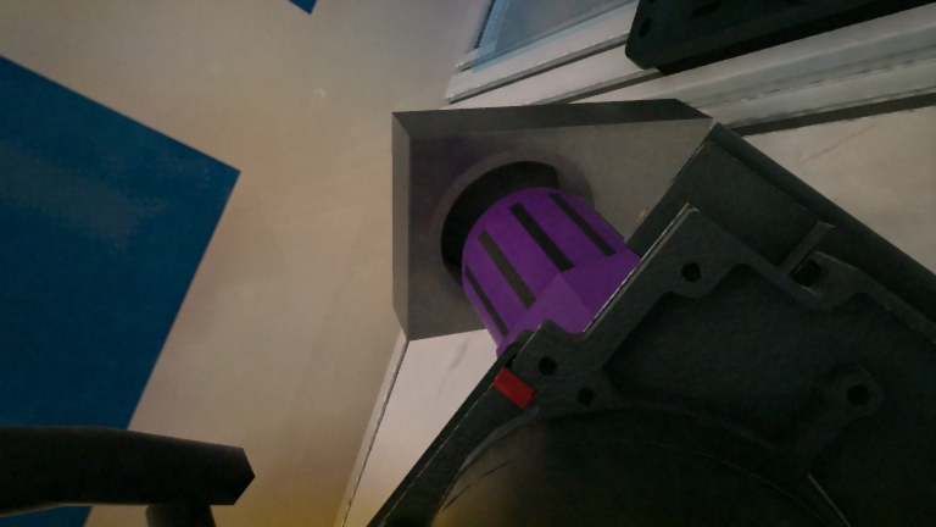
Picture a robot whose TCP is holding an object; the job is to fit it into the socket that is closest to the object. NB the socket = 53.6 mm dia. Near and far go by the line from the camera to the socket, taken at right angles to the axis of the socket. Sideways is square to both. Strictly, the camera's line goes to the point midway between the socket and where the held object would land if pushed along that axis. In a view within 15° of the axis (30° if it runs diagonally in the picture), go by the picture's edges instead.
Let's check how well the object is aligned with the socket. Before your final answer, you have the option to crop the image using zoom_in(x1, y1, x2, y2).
zoom_in(420, 120, 720, 420)
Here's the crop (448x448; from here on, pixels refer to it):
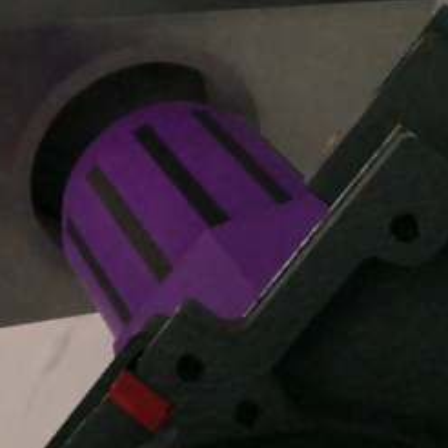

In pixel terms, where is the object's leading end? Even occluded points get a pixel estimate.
[155, 189]

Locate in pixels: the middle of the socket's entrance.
[140, 169]

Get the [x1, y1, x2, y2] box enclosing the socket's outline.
[30, 62, 242, 265]

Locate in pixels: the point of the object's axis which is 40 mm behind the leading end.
[237, 293]

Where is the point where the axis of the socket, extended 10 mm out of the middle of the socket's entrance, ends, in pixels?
[156, 190]

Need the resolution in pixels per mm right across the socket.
4.3

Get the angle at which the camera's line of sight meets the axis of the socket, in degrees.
37°

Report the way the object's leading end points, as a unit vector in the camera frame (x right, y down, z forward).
[-0.35, -0.54, 0.77]

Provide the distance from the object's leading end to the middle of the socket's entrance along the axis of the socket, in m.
0.0039 m

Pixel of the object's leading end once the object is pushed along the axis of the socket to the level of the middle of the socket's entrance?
[148, 181]

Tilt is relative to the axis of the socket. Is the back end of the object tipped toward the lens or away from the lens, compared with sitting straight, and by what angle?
Away from the lens, 4°

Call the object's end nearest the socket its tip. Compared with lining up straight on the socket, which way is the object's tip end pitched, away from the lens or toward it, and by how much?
Toward the lens, 4°

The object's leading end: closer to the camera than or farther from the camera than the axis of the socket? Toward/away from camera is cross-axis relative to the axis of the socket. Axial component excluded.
farther

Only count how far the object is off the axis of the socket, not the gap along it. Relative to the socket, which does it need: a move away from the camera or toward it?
toward
